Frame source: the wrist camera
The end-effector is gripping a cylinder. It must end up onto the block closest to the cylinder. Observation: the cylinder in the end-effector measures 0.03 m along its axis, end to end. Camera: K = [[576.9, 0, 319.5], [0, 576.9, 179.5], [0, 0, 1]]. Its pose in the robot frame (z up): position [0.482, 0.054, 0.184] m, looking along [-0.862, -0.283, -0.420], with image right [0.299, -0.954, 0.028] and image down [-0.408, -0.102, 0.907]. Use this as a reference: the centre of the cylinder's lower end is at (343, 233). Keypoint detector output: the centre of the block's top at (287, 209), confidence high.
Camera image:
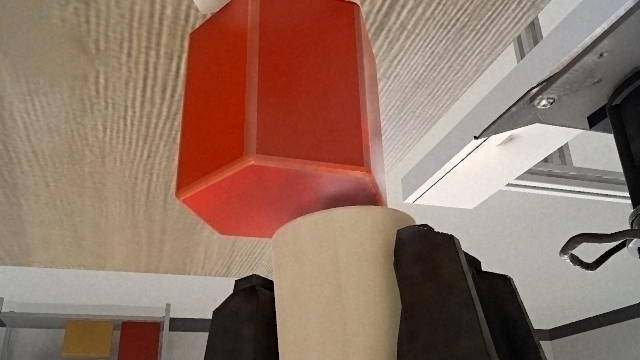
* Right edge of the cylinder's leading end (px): (415, 226)
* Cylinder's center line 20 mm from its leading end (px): (357, 337)
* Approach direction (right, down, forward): [-0.03, -0.91, 0.42]
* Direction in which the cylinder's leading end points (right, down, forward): [-0.11, -0.90, 0.43]
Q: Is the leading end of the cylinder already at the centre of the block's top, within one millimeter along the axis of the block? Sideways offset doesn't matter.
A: No
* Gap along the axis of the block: 5.6 mm
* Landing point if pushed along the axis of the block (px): (342, 206)
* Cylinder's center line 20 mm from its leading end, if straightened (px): (348, 338)
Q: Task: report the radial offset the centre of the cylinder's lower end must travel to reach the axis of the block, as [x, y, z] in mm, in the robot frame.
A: [-3.8, 10.3, 0.0]
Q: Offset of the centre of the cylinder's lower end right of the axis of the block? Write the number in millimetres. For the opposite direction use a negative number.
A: +11.0
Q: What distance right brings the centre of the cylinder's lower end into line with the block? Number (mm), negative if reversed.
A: -11.0
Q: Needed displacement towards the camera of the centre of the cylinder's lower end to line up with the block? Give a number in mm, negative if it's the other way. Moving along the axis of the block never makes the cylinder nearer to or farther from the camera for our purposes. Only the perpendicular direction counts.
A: -0.5
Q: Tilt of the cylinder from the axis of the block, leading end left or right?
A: Left
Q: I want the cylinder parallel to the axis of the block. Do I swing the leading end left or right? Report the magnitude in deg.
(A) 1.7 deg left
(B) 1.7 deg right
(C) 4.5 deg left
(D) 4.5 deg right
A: D
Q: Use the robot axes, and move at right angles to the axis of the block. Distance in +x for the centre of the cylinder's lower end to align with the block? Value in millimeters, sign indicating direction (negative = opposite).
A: -3.8
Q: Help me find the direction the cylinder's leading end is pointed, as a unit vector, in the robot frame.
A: [-0.03, 0.07, -1.00]
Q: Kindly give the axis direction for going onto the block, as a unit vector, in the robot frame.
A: [0.00, 0.00, -1.00]
